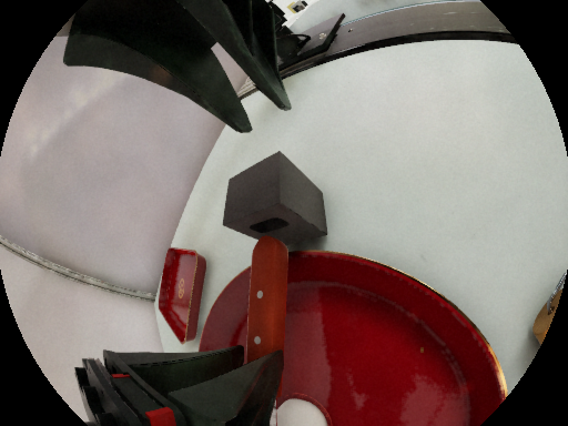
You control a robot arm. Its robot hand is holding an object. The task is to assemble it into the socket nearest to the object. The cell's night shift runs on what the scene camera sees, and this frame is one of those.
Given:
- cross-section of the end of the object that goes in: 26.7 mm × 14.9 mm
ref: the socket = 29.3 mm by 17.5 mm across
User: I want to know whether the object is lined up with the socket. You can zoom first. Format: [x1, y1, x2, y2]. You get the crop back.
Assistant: [150, 216, 360, 426]
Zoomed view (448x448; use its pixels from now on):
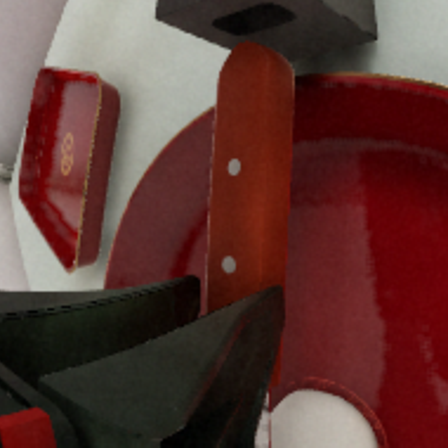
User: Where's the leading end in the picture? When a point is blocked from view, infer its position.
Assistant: [257, 49]
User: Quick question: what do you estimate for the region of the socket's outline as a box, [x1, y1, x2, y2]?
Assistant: [211, 3, 296, 35]
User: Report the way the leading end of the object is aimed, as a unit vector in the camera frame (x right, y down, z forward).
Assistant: [0.03, -0.85, 0.53]
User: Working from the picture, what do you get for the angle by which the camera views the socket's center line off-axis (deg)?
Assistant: 66 degrees
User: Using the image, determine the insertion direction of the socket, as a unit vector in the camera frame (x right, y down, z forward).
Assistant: [-0.02, -0.89, 0.46]
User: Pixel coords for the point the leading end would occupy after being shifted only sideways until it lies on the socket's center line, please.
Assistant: [252, 41]
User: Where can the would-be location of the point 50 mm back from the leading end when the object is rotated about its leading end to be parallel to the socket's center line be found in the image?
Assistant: [257, 193]
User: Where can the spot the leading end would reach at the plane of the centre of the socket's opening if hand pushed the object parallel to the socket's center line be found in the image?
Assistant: [257, 29]
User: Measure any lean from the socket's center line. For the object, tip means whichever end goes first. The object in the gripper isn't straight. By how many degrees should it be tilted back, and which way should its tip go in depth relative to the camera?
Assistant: 4°, tip toward the camera
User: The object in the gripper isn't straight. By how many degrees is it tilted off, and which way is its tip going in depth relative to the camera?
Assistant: 4°, tip away from the camera
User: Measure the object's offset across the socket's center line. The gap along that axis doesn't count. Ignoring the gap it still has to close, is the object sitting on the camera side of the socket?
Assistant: No
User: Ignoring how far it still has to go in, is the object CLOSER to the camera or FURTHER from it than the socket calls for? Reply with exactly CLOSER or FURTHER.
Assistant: FURTHER
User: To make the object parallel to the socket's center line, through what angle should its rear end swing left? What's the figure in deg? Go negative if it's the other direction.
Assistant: -3
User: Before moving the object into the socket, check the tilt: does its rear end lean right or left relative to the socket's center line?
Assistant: left
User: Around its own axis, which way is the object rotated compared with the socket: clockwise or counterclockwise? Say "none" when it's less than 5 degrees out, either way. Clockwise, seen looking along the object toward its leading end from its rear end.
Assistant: none
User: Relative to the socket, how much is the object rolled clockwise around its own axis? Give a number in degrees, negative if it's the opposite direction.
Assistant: 0
